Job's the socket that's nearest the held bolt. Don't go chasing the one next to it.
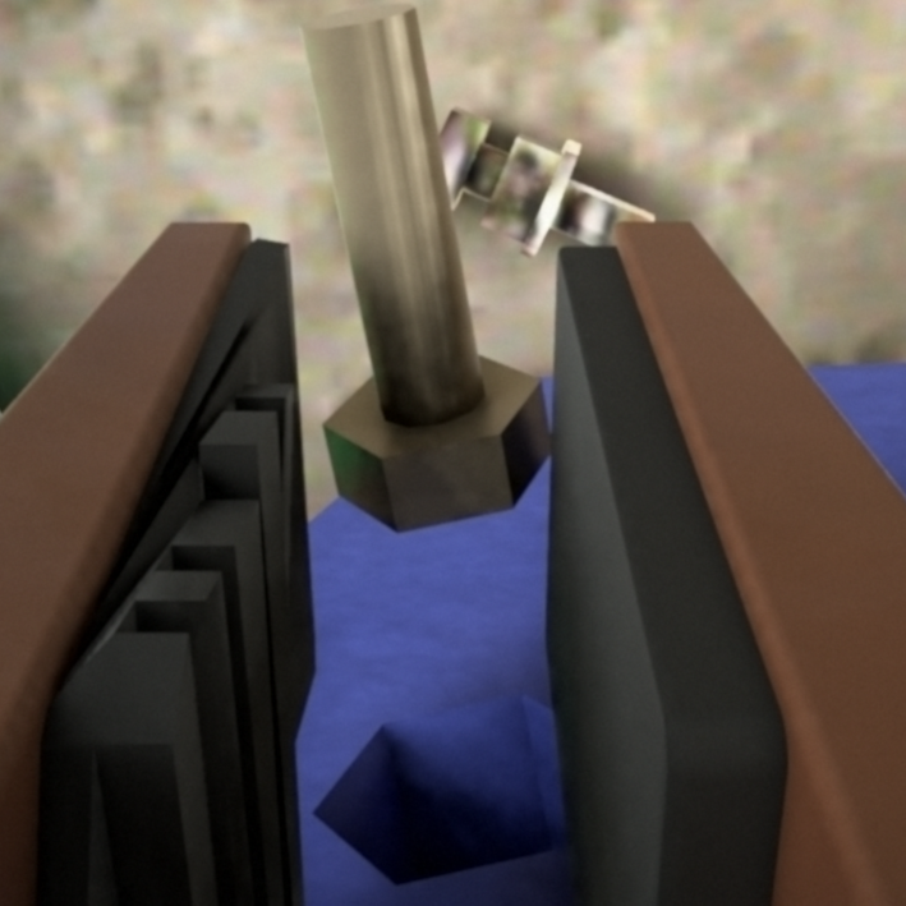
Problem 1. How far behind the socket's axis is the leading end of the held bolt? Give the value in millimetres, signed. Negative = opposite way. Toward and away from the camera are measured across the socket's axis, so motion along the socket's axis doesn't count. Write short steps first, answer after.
Leading end at [446, 472], socket at [465, 779]
Gap along the axis ≈ 19.7 mm
Pushed straight in, it lands at [507, 778]
Its miss has a component of 8.7 px toward the viewer
Scale that way ≈ 10.1 px/mm
Offset = 8.7 / 10.1 = 0.9 mm
=> -0.9
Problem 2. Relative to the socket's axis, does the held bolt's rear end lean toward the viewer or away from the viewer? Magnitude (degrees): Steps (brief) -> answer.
If it were straight, the held bolt would be seen about 69° from end-on
It's seen about 61° from end-on
Its rear end leans 69 - 61 = 8° toward the viewer, so its leading end points away from the viewer
=> 8° toward
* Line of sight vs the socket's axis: 56°
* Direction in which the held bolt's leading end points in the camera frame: [0.16, 0.93, 0.33]
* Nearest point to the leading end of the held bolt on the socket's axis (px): [402, 476]
